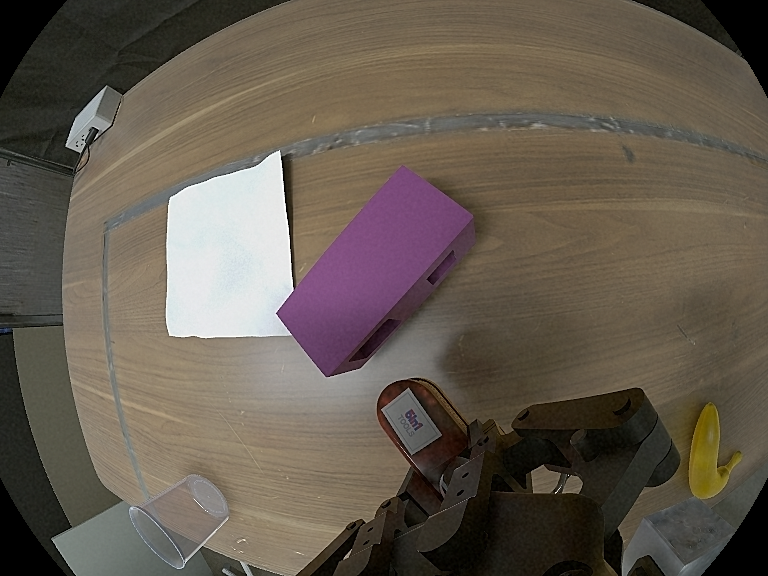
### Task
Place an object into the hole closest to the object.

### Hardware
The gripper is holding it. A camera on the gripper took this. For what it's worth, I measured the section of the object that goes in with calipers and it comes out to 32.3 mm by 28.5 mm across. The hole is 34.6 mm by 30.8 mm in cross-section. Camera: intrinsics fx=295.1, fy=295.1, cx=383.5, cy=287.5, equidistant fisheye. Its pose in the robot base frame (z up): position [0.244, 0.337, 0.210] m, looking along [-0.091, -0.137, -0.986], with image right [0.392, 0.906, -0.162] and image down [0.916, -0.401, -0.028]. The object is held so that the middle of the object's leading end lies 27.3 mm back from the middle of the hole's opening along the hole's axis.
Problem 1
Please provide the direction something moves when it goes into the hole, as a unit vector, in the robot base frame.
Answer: [-0.90, -0.39, -0.20]
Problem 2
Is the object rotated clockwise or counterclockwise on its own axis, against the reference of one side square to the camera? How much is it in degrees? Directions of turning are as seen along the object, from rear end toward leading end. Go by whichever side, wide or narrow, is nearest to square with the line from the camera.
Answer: 18 deg counterclockwise
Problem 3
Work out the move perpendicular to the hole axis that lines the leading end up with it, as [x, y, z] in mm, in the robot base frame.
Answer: [-0.3, 7.0, -12.6]
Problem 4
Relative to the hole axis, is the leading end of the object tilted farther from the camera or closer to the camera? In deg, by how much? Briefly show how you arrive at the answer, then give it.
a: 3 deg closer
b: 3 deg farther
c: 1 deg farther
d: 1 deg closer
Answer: If it were straight, the object would be seen about 85° from end-on
It's seen about 82° from end-on
Its rear end leans 85 - 82 = 3° closer to the camera, so its leading end points farther from the camera
Final answer: b
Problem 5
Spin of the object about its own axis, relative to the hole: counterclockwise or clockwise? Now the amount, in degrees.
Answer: 2 deg clockwise
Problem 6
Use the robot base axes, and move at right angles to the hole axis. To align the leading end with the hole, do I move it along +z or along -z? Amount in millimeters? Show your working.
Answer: Move right ≈ 9.7 mm, along [-0.34, 0.90, -0.26]
Move farther from the camera ≈ 10.6 mm, along [0.28, -0.17, -0.94]
z: 9.7 × -0.26 + 10.6 × -0.94 = -12.5 mm
Final answer: 12.5 mm -z
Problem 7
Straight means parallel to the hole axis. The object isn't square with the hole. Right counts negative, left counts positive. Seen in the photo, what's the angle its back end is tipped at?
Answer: 5°
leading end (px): (394,384)
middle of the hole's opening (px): (376,340)
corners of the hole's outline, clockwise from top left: (387,318), (402,320), (367,358), (346,362)
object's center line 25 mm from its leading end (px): (423,420)
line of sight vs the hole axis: 77 deg
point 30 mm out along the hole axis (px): (411,376)
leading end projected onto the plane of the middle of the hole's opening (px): (361,348)
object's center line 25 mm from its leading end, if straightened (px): (426,417)
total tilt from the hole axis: 7 deg
